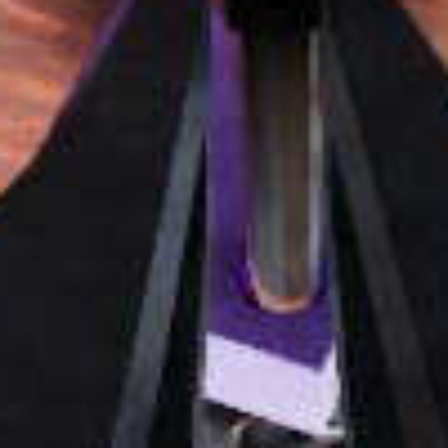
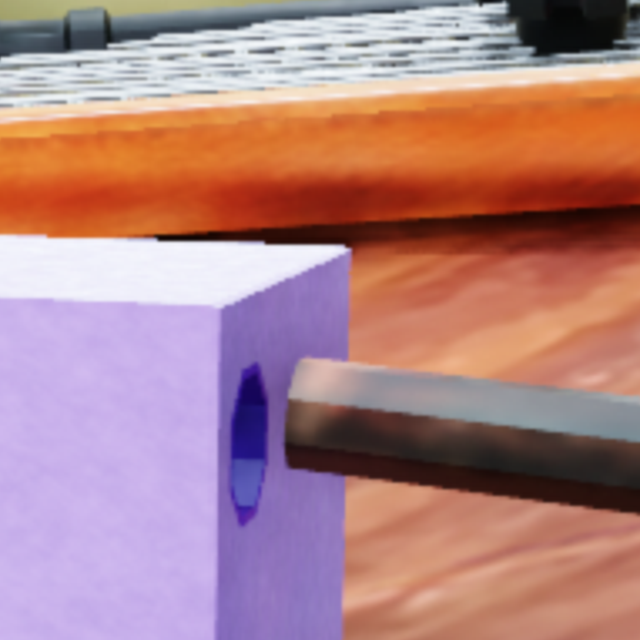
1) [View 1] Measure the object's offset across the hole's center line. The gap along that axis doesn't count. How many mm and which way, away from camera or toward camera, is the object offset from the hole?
2.9 mm toward the camera.
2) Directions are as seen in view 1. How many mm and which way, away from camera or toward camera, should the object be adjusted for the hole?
2.9 mm away from the camera.
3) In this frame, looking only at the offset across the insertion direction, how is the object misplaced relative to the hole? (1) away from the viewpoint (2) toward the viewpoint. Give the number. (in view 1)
2
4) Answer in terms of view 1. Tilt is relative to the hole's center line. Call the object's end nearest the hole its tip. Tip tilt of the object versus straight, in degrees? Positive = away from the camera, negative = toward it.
-4°
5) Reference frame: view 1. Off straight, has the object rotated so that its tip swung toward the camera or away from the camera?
Toward the camera
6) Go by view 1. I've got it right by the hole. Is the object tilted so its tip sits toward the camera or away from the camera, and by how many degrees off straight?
Tip toward the camera, 4°
